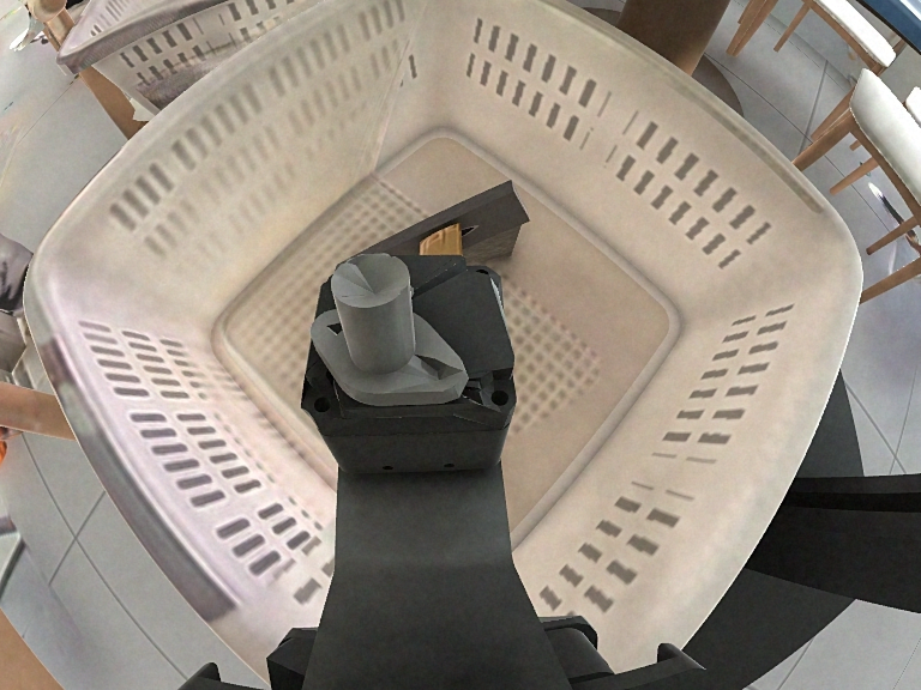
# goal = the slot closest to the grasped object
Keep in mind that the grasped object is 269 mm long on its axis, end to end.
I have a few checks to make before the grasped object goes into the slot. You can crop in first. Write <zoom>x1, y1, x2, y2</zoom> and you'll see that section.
<zoom>370, 180, 490, 300</zoom>
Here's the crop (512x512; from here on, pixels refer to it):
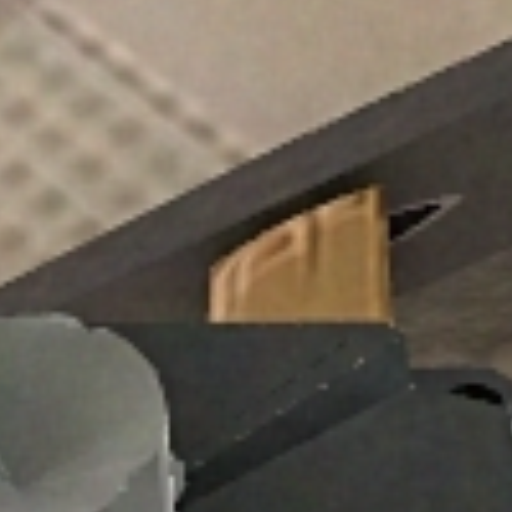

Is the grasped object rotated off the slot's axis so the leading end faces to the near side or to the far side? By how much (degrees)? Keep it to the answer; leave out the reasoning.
Far side, 2°

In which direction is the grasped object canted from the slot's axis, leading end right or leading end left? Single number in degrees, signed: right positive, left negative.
0

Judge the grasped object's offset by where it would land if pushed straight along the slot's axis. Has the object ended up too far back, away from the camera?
No

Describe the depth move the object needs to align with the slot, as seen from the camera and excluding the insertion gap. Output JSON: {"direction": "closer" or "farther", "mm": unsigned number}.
{"direction": "farther", "mm": 6.0}

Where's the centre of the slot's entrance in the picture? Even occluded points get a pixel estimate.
[352, 243]

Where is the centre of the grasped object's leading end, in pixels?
[296, 225]

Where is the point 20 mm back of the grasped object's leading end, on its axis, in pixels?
[295, 298]

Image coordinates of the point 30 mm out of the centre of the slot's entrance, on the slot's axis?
[353, 361]

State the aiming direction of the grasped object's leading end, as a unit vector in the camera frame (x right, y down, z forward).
[-0.03, -0.77, 0.64]

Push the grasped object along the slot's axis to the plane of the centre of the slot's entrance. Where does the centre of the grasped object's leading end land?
[296, 214]

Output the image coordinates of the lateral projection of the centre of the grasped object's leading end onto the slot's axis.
[352, 254]
